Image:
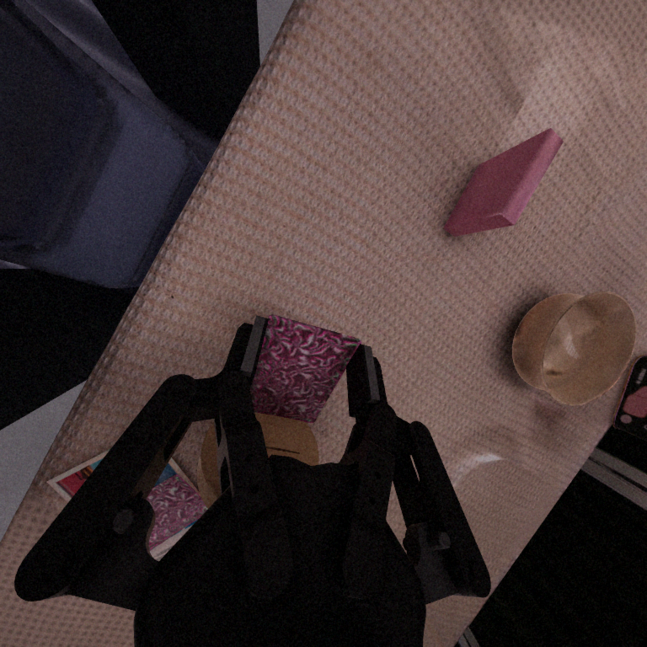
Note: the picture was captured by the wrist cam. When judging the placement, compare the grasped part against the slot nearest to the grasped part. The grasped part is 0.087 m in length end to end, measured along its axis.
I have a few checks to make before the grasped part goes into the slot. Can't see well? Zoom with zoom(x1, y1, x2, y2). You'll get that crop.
zoom(160, 290, 390, 520)
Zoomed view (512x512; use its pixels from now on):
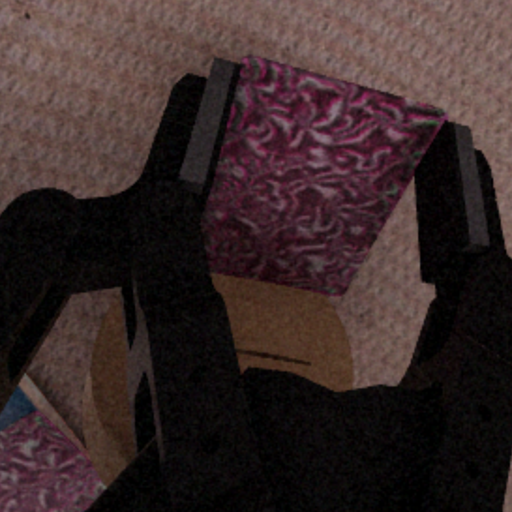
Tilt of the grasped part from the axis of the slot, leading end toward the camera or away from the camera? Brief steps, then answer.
Leading end at (261, 281)
50 mm back along its center line: (307, 181)
If it were straight, that would be at (308, 174)
The difference has a component of 6.4 px toward the camera
At about 2.28 px/mm, that's 6.4 / 2.28 = 2.8 mm
Its back end leans asin(2.8 / 50) = 3° that way, so its leading end points away from the camera
Answer: Away
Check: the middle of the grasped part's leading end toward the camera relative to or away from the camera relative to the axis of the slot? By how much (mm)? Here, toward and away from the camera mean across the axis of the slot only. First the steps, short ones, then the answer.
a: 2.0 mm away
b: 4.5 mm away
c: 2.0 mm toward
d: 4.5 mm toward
Leading end at (261, 281), slot at (233, 349)
Gap along the axis ≈ 33.1 mm
Pushed straight in, it lands at (236, 338)
Its miss has a component of 11.9 px away from the camera
Scale that way ≈ 2.63 px/mm
Offset = 11.9 / 2.63 = 4.5 mm
Answer: b
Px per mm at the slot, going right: 2.8
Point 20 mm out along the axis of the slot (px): (248, 316)
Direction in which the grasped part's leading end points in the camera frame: [-0.36, 0.77, 0.52]
